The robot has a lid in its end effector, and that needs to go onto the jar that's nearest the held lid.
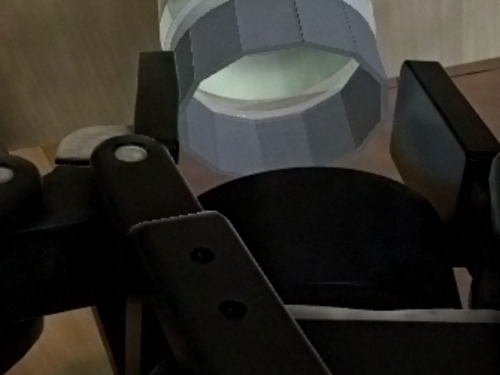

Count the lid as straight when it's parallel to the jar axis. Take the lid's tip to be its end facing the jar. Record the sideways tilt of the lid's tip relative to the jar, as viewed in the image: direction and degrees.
Right, 3.7°
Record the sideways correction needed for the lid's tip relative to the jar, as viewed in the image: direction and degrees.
Left, 3.7°
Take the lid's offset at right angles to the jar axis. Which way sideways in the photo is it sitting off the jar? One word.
left
